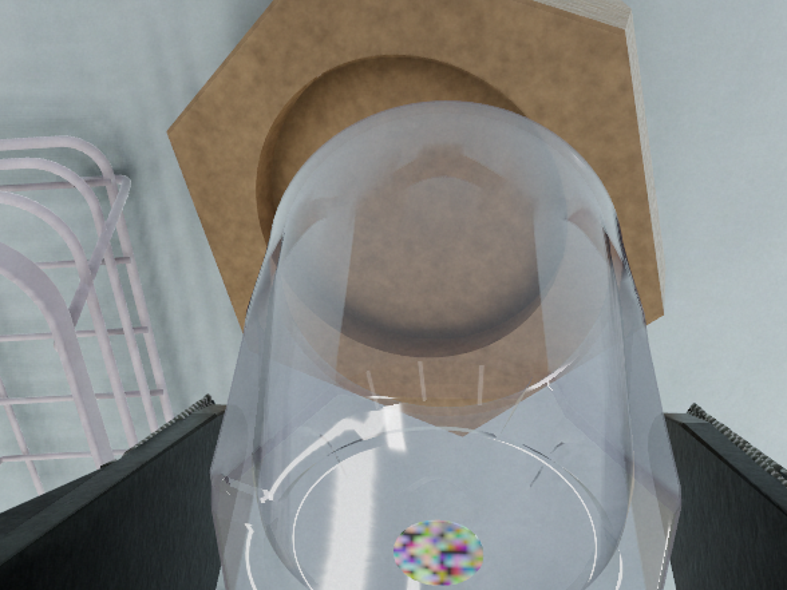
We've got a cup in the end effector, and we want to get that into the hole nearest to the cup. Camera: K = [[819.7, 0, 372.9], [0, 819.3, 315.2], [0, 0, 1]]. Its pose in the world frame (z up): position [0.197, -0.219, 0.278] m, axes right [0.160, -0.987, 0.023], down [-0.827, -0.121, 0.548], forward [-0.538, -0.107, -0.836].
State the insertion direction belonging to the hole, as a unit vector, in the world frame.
[0.00, -0.34, -0.94]

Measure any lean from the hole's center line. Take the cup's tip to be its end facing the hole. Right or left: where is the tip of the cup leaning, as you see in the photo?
left

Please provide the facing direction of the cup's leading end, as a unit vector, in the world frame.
[-0.03, -0.11, -0.99]

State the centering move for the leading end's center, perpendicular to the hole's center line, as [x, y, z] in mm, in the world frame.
[-3.0, 16.3, -5.8]
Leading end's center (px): [443, 272]
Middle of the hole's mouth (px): [403, 219]
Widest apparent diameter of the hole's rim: 324 px
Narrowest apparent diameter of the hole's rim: 288 px
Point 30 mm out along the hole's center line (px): [367, 268]
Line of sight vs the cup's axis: 27°

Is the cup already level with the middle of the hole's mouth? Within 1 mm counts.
No
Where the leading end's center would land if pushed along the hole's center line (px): [467, 228]
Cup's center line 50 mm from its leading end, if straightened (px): [377, 390]
